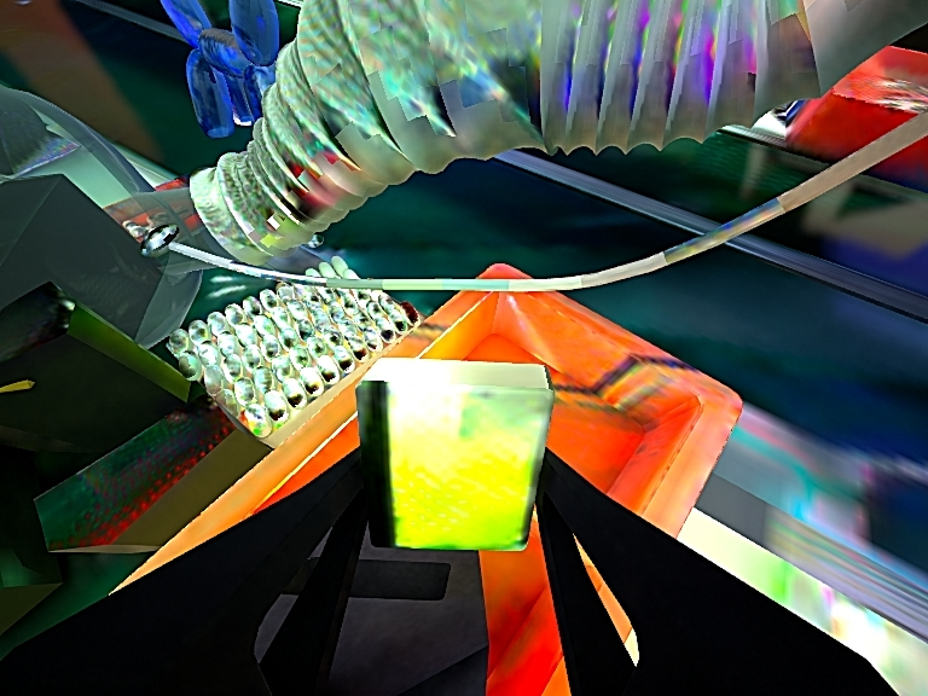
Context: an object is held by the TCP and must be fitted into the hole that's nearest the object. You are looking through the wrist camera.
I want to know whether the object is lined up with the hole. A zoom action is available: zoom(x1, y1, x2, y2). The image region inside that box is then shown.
zoom(260, 206, 750, 696)
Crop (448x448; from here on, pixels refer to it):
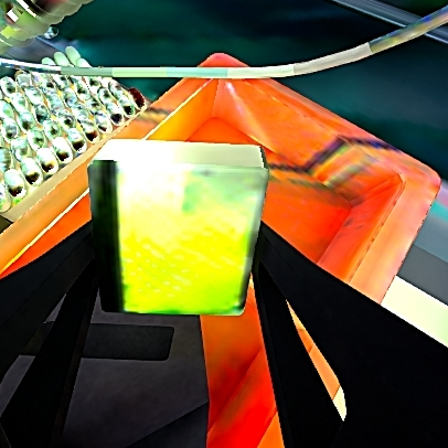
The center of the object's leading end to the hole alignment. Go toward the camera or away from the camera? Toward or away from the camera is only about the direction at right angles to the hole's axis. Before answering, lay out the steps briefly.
Leading end at (176, 295), hole at (102, 339)
Gap along the axis ≈ 20.1 mm
Pushed straight in, it lands at (172, 344)
Its miss has a component of 6.4 px toward the camera
Scale that way ≈ 1.91 px/mm
Offset = 6.4 / 1.91 = 3.4 mm
Final answer: Away
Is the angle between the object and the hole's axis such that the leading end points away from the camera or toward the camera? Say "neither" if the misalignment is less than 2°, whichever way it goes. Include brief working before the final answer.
If it were straight, the object would be seen about 59° from end-on
It's seen about 37° from end-on
Its tail end leans 59 - 37 = 22° toward the camera, so its leading end points away from the camera
Final answer: Away
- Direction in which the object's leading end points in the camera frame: [-0.06, 0.91, 0.40]
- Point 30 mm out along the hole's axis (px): (107, 265)
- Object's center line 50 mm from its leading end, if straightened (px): (184, 169)
